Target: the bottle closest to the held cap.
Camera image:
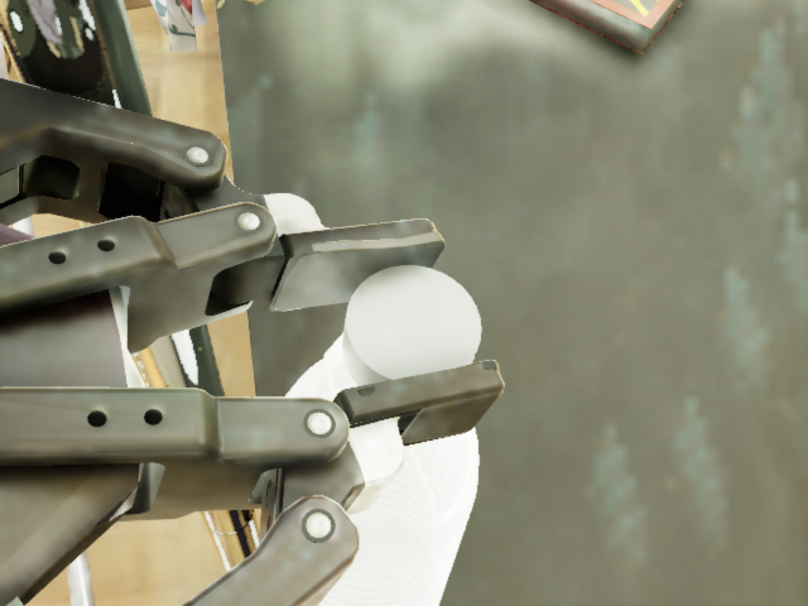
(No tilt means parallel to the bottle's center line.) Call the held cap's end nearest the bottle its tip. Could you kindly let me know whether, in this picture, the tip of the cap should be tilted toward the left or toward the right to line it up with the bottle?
The tip should be tilted toward the right.
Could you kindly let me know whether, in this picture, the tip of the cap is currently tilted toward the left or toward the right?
The tip is tilted toward the left.
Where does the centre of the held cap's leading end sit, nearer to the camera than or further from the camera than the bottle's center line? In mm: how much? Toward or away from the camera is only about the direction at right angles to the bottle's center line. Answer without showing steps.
further, 4.0 mm
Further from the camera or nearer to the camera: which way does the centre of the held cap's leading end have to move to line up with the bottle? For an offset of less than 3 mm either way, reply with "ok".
nearer
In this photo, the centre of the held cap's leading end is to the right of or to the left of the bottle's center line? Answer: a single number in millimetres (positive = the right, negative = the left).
6.4
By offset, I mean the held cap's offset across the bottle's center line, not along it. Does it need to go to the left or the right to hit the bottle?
left
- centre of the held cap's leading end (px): (407, 348)
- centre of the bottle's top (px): (377, 366)
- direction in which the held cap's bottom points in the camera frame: [-0.13, 0.51, 0.85]
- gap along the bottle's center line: 2.4 mm
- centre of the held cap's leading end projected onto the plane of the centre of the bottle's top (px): (406, 353)
